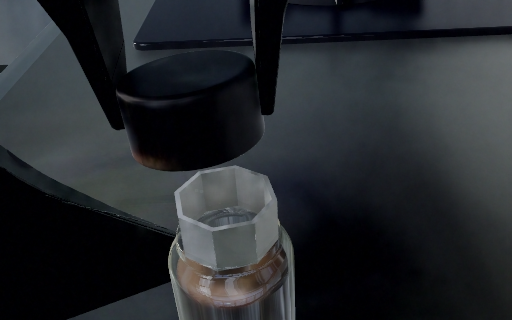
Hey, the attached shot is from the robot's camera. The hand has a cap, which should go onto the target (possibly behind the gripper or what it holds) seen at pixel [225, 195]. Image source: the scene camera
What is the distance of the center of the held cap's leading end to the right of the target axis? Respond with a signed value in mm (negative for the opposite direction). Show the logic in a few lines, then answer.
Leading end at (198, 137), target at (225, 195)
Gap along the axis ≈ 21.1 mm
Pushed straight on, it lands at (207, 197)
Its miss has a component of 18.1 px to the left
Scale that way ≈ 3.37 px/mm
Offset = 18.1 / 3.37 = 5.4 mm
=> -5.4
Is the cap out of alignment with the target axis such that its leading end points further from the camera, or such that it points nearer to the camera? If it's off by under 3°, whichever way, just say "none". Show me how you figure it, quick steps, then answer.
Leading end at (198, 137)
10 mm back along its center line: (191, 104)
If it were straight, that would be at (194, 105)
The difference has a component of 2.0 px further from the camera
At about 1.81 px/mm, that's 2.0 / 1.81 = 1.1 mm
Its top leans asin(1.1 / 10) = 6° that way, so its leading end points nearer to the camera
=> Nearer
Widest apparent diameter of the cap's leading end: 136 px
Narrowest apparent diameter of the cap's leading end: 58 px
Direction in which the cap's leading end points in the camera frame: [0.14, 0.86, 0.48]
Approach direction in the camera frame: [0.05, 0.82, 0.57]
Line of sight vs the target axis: 51°
